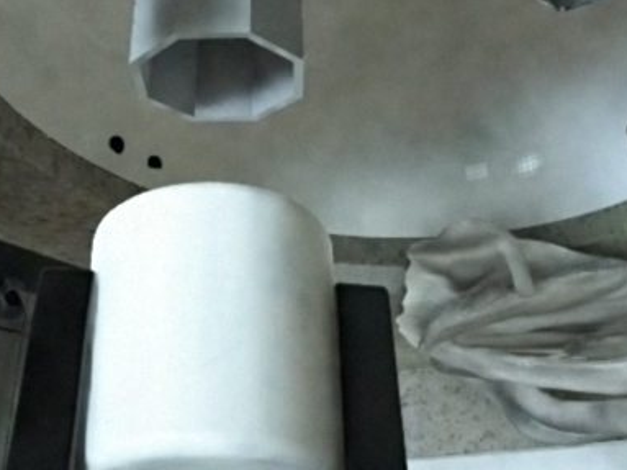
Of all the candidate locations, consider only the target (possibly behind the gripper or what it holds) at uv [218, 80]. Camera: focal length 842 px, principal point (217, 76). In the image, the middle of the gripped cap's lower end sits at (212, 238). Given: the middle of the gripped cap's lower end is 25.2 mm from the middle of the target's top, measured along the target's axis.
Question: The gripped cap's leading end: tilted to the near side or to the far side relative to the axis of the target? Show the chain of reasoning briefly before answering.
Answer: If it were straight, the gripped cap would be seen about 69° from end-on
It's seen about 62° from end-on
Its rear end leans 69 - 62 = 7° to the near side, so its leading end points to the far side
So: far side

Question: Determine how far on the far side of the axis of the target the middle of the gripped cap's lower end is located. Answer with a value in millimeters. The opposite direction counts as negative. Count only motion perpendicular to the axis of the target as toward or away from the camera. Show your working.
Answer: Leading end at (212, 238), target at (218, 80)
Gap along the axis ≈ 25.2 mm
Pushed straight on, it lands at (217, 90)
Its miss has a component of 9.8 px to the far side
Scale that way ≈ 3.19 px/mm
Offset = 9.8 / 3.19 = 3.1 mm
So: 3.1
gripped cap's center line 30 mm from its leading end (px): (208, 455)
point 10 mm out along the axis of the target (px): (216, 136)
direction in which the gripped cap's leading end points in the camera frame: [0.02, -0.78, 0.63]
